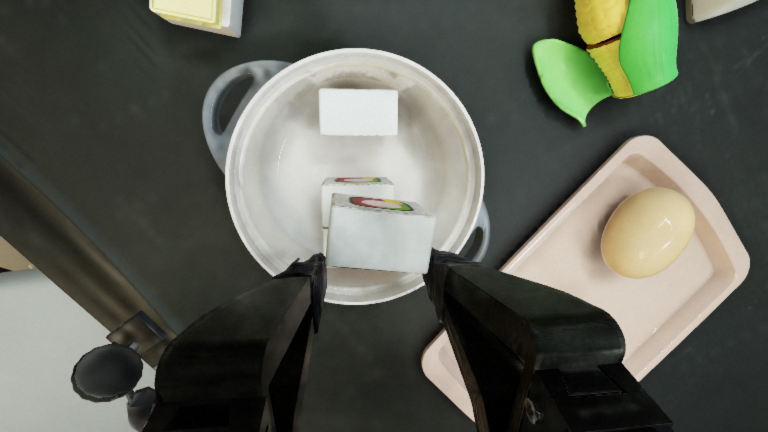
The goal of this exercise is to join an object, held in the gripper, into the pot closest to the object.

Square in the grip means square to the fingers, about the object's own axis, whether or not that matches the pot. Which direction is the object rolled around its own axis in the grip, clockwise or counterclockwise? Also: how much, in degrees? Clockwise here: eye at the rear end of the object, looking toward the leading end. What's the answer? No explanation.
clockwise, 8 degrees

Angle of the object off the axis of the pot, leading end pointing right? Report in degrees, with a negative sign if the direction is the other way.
1

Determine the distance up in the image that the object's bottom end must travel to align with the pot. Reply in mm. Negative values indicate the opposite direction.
14

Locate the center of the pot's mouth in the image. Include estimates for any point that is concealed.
(360, 187)

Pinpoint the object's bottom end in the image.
(372, 220)

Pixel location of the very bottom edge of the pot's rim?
(362, 302)

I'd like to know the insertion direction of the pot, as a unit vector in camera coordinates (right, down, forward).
[-0.13, -0.24, 0.96]

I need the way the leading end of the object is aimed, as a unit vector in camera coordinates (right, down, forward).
[-0.12, -0.20, 0.97]

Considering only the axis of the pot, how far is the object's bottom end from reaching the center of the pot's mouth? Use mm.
Unclear from nearly end-on: about 0 to 17 mm. A side view would help.

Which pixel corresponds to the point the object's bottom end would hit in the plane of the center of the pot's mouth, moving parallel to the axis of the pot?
(371, 216)
